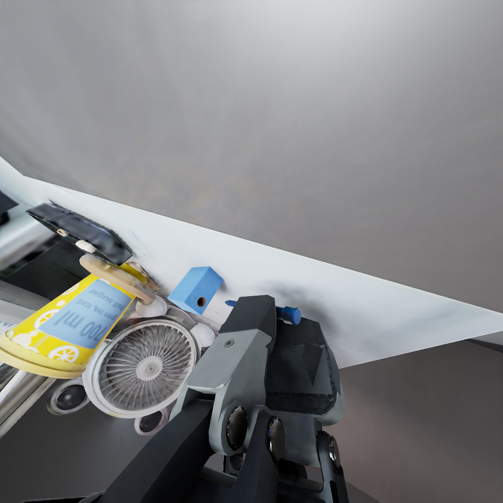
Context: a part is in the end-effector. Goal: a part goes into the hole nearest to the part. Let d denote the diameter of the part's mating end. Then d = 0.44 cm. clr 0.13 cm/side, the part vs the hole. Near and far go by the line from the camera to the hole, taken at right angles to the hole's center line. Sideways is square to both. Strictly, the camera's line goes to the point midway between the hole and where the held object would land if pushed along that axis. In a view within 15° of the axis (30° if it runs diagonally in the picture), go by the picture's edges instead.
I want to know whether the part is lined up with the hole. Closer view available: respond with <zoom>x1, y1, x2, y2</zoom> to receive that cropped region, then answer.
<zoom>180, 250, 280, 350</zoom>
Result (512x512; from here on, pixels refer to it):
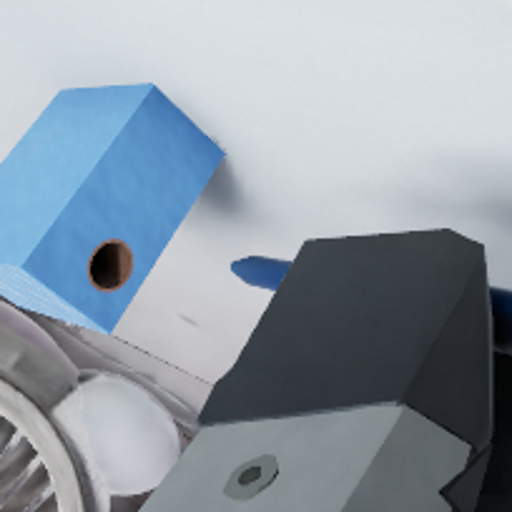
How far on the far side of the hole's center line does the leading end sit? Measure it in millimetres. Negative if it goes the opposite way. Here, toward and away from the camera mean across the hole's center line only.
1.5
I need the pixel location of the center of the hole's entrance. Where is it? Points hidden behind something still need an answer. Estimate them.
(110,265)
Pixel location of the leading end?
(234,266)
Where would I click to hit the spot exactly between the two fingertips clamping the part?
(419,271)
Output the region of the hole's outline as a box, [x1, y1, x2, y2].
[90, 242, 130, 288]
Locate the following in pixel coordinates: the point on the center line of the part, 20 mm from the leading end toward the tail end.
(335,286)
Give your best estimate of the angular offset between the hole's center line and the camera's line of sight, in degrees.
31°
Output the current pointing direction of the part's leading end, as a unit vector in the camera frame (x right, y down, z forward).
[-0.72, 0.08, 0.69]
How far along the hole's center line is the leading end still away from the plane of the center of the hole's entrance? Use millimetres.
28.9 mm
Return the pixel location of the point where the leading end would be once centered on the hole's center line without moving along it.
(220,288)
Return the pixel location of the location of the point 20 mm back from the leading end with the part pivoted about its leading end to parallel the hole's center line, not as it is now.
(335,284)
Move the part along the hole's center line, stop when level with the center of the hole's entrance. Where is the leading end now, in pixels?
(124,247)
